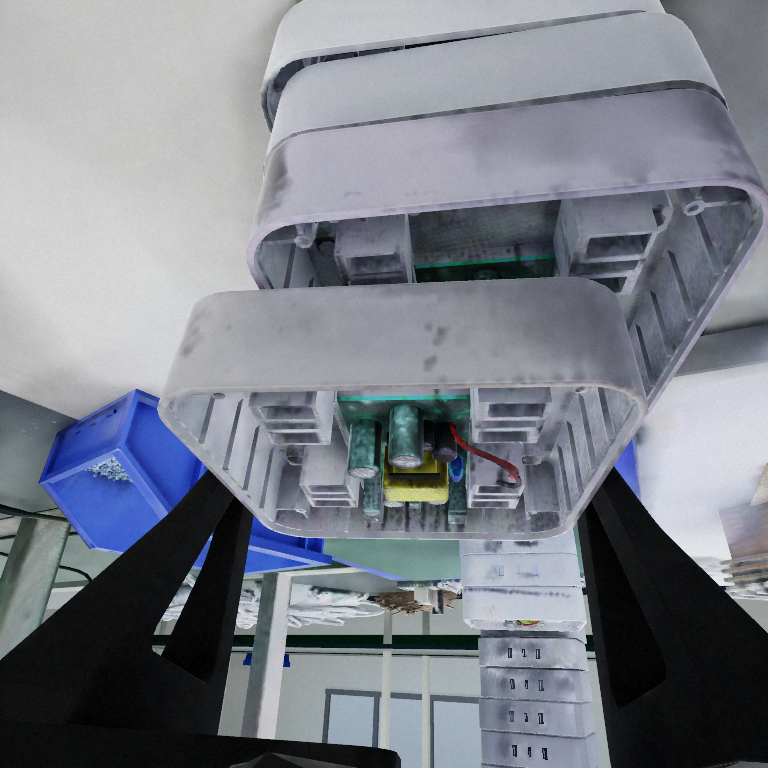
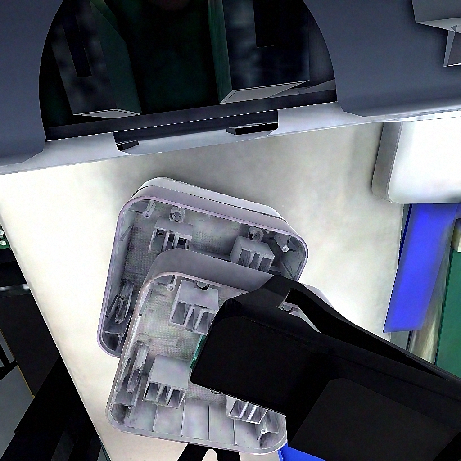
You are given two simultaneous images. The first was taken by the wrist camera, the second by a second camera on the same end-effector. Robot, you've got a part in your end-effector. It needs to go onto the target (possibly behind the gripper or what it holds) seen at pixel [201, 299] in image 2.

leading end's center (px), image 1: [406, 401]
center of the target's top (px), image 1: [486, 353]
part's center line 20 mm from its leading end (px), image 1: [405, 470]
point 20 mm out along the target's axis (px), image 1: [492, 429]
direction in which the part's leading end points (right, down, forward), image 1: [0.04, -0.85, 0.53]
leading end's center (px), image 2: [221, 340]
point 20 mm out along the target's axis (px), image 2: [201, 325]
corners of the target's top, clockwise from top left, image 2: [121, 187], [317, 238], [257, 377], [92, 355]
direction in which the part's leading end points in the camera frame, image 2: [-0.07, -0.34, 0.94]
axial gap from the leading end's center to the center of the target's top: 3 mm
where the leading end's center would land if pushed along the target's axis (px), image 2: [221, 336]
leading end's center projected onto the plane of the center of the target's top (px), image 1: [406, 391]

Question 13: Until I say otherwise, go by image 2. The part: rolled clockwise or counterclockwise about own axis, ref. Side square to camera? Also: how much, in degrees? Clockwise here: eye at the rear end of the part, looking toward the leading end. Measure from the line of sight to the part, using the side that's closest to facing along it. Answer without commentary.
clockwise, 21°

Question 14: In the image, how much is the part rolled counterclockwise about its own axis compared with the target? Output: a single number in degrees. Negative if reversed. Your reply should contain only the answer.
-3

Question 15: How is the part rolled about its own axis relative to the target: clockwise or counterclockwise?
clockwise

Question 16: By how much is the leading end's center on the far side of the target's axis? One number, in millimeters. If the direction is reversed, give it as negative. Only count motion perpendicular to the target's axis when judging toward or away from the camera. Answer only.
26

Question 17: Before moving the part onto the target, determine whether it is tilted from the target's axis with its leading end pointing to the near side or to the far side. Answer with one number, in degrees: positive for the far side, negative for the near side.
1

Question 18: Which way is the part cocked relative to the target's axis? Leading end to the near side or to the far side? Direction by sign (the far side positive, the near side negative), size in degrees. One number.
1

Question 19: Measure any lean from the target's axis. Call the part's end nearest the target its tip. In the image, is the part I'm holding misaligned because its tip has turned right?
Yes

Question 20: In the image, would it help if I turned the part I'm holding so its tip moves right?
No

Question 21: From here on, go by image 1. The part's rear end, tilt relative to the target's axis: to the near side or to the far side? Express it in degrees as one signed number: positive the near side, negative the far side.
3

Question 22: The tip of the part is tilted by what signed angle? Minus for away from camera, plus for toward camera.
-3°
